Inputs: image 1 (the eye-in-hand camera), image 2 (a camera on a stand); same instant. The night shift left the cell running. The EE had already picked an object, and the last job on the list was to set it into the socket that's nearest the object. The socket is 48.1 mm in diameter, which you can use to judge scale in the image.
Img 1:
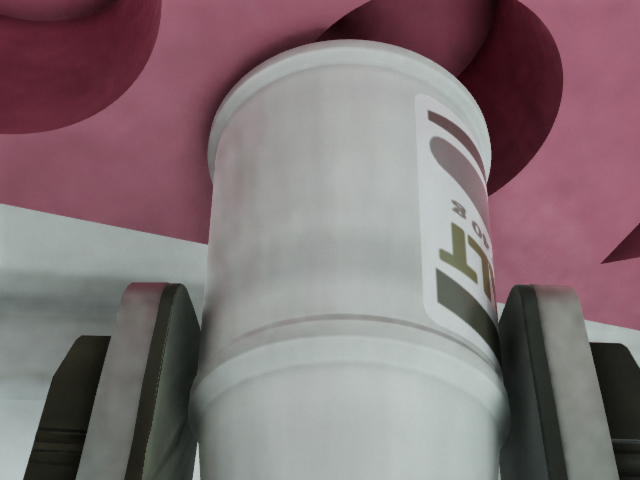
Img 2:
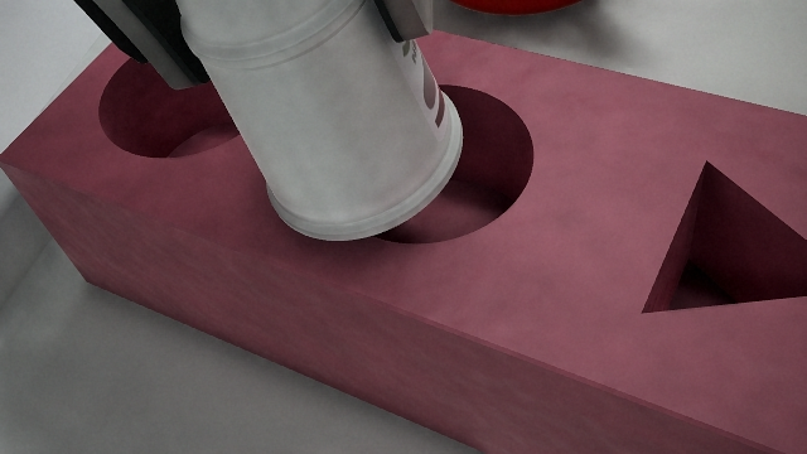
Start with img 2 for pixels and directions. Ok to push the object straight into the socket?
Not yet. Tilt the object's rear end 10 degrees right, pivoting on its leading end. Shift the object 14 mm right. Then slide it straight in.
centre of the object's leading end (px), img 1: (348, 161)
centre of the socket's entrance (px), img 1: (421, 120)
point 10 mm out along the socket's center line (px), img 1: (435, 157)
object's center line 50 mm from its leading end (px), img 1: (342, 439)
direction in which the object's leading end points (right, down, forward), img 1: [0.04, -0.72, 0.69]
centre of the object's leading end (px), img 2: (364, 157)
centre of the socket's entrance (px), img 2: (426, 158)
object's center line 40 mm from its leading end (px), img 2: (290, 21)
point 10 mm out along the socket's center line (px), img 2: (420, 127)
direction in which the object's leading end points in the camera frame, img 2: [0.31, 0.58, 0.75]
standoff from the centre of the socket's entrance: 5 mm
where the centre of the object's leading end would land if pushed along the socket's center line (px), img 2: (368, 172)
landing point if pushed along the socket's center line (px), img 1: (343, 143)
